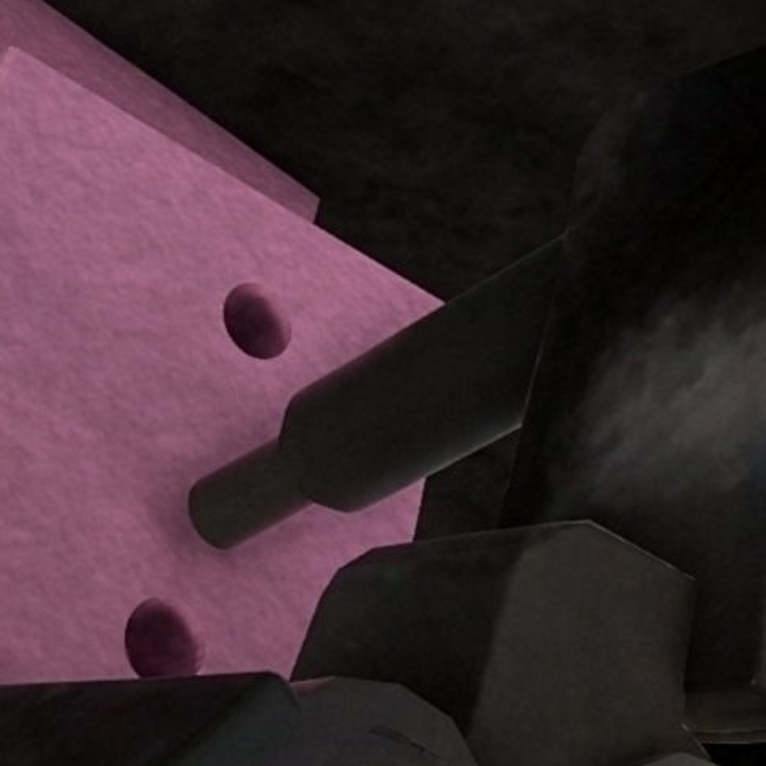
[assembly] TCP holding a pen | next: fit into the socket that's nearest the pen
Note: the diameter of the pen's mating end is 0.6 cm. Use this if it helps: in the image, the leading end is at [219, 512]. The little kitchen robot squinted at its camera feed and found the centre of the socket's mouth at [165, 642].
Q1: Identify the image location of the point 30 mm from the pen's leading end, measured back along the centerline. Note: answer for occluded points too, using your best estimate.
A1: [499, 355]

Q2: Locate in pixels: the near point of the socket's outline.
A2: [128, 661]

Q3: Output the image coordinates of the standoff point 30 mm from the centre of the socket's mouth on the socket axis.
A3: [409, 530]

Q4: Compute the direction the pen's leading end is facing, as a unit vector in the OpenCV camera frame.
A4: [-0.75, 0.47, 0.46]

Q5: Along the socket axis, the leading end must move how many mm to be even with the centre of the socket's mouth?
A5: 5.6 mm

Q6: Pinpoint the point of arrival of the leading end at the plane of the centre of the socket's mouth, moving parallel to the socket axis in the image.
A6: [179, 532]

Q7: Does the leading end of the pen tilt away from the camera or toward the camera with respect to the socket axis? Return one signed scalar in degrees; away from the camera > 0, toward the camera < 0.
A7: -8

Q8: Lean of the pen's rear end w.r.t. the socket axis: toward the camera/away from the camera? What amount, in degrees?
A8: Away, 8°

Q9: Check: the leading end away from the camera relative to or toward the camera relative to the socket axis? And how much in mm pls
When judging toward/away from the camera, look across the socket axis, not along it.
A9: Away, 5.0 mm

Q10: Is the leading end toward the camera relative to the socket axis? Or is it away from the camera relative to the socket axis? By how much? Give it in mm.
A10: Away, 5.0 mm

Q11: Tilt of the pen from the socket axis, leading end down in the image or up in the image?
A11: Down

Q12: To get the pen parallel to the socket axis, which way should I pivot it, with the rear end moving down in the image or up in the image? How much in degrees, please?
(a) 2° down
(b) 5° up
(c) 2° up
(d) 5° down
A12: a
